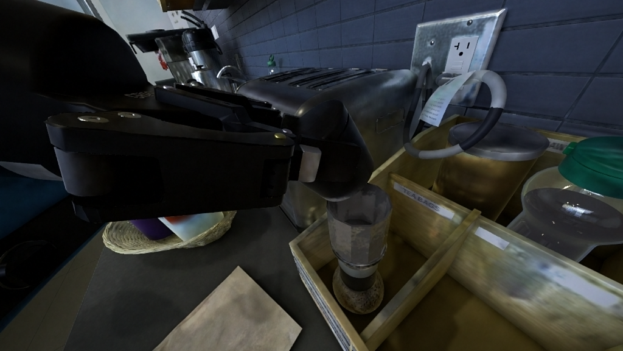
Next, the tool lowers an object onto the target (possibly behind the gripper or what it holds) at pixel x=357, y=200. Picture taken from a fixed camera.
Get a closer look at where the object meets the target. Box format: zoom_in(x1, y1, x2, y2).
zoom_in(240, 70, 440, 270)
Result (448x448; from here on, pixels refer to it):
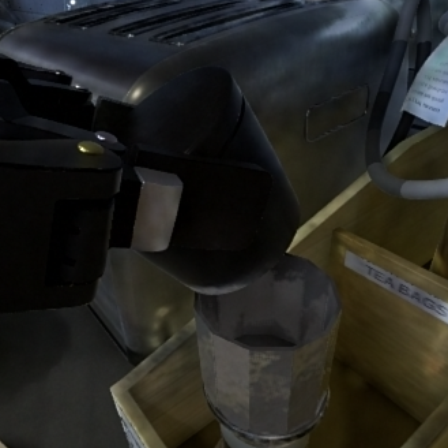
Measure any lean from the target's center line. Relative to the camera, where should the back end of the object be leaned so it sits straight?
Away from the camera
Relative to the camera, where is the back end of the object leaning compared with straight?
Toward the camera
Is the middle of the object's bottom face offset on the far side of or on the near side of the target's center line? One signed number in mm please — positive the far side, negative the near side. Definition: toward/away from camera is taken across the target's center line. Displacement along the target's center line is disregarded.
16.3
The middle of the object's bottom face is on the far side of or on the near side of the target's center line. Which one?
far side
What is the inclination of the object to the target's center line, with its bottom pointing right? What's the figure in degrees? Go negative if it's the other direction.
29.0
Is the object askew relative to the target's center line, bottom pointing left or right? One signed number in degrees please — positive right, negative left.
29.0
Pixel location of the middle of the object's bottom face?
(235,236)
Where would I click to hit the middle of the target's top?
(264,293)
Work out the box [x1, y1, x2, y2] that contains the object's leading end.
[179, 183, 302, 296]
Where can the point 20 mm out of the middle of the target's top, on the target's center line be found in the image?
(264,247)
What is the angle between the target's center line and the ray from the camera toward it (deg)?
45.7
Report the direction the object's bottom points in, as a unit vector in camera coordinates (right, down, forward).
[0.62, 0.59, 0.52]
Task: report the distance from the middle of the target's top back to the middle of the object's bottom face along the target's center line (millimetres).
12.5
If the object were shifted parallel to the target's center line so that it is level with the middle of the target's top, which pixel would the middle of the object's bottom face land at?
(236,262)
